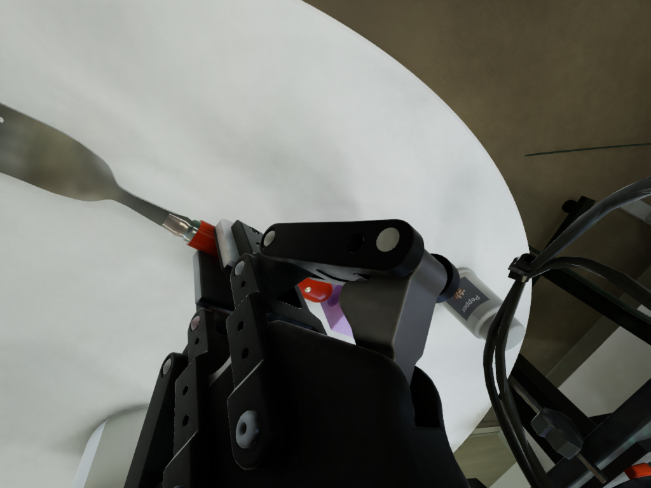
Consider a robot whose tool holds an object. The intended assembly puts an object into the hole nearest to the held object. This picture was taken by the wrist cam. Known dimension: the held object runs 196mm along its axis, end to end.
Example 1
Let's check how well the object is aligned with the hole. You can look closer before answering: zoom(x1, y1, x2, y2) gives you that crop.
zoom(280, 240, 380, 340)
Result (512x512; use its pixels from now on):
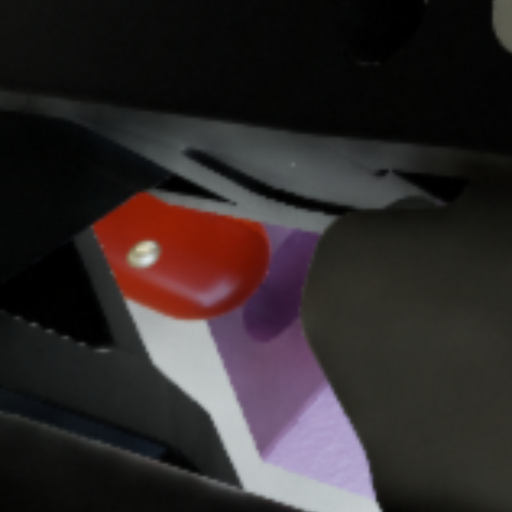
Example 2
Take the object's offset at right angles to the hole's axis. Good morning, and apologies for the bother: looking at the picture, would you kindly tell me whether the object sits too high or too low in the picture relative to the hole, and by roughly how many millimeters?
Too low, by 2.7 mm
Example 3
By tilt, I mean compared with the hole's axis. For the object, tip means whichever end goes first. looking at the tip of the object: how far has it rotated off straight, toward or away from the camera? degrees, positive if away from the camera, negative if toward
+3.8°
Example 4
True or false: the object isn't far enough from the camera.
False
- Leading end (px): (252, 281)
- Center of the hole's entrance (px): (293, 275)
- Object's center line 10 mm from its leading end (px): (195, 255)
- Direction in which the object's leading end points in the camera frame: [0.71, 0.42, 0.56]
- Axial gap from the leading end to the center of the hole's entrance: 0.0024 m
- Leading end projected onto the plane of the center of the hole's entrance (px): (265, 287)
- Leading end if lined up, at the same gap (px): (279, 269)
